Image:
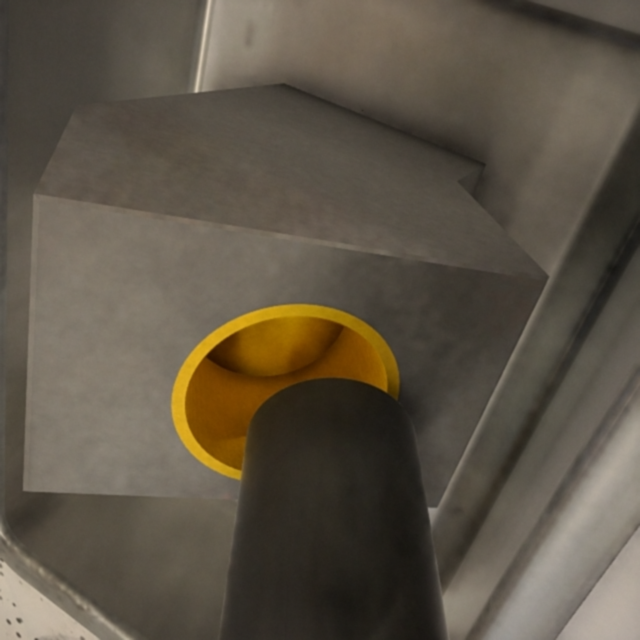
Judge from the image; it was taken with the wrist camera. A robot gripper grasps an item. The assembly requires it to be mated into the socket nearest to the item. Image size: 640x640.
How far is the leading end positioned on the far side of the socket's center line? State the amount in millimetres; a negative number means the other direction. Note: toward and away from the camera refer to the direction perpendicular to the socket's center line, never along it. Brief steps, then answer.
Leading end at x=330, y=439, socket at x=288, y=402
Gap along the axis ≈ 3.1 mm
Pushed straight in, it lands at x=327, y=429
Its miss has a component of 35.7 px further from the camera
Scale that way ≈ 3.89 px/mm
Offset = 35.7 / 3.89 = 9.2 mm
=> 9.2
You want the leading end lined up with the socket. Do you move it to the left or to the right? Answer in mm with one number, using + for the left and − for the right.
6.0
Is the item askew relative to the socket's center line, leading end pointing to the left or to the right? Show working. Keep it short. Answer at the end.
Leading end at x=330, y=439
30 mm back along its center line: x=332, y=577
If it were straight, that would be at x=368, y=574
The difference has a component of 35.5 px to the left
At about 6.51 px/mm, that's 35.5 / 6.51 = 5.5 mm
Its rear end leans asin(5.5 / 30) = 11° that way, so its leading end points to the right
=> right
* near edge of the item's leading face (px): x=316, y=374
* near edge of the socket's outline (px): x=266, y=319
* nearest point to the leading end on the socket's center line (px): x=291, y=413
